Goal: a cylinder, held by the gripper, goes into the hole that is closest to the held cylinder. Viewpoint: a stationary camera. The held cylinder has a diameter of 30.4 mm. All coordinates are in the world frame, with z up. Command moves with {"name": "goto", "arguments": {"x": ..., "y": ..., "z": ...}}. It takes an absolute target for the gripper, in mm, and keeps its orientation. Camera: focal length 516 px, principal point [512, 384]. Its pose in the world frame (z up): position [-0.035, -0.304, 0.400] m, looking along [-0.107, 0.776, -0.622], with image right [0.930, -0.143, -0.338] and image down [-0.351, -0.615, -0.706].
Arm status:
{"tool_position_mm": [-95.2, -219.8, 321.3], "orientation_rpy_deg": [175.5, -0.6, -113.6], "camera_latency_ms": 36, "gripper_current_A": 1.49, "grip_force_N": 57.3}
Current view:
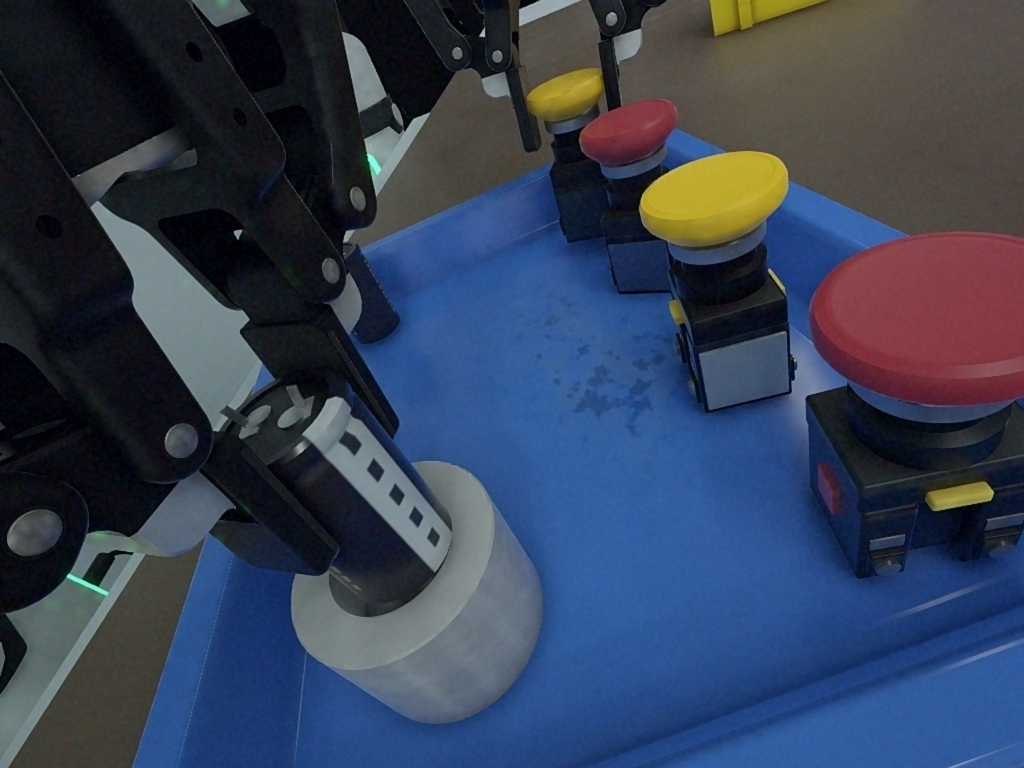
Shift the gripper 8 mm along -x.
{"name": "goto", "arguments": {"x": -103.2, "y": -219.8, "z": 321.3}}
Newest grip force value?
57.3 N
